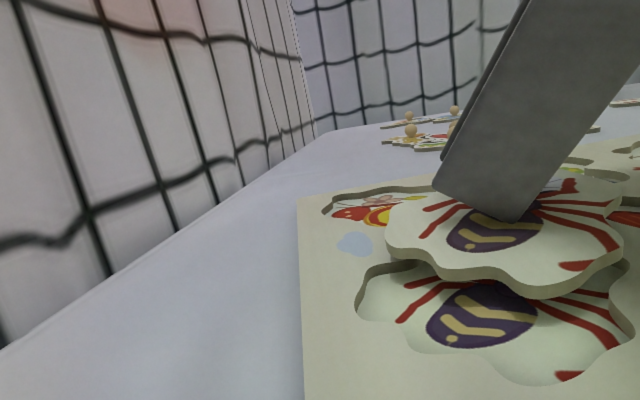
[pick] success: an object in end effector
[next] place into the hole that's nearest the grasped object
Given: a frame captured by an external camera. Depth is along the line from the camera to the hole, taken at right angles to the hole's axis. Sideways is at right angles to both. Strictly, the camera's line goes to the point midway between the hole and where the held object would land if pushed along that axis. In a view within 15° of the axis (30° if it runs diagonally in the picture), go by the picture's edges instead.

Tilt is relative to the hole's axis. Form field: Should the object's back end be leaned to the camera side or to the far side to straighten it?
The back end should be leaned 8° to the far side.
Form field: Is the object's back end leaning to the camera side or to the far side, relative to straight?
The back end leans 8° to the camera side.
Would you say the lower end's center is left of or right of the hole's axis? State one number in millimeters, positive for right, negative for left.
+4
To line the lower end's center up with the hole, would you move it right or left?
Left
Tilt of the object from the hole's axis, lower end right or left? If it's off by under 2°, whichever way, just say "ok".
ok
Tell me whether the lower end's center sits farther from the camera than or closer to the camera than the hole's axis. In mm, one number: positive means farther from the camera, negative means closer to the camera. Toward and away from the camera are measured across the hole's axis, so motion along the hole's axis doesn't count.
+20
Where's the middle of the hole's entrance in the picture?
x=489, y=280
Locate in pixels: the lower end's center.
x=502, y=221
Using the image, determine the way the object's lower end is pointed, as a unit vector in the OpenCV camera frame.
[0.21, 0.90, 0.38]
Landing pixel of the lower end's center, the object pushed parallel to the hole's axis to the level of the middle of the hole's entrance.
x=503, y=246
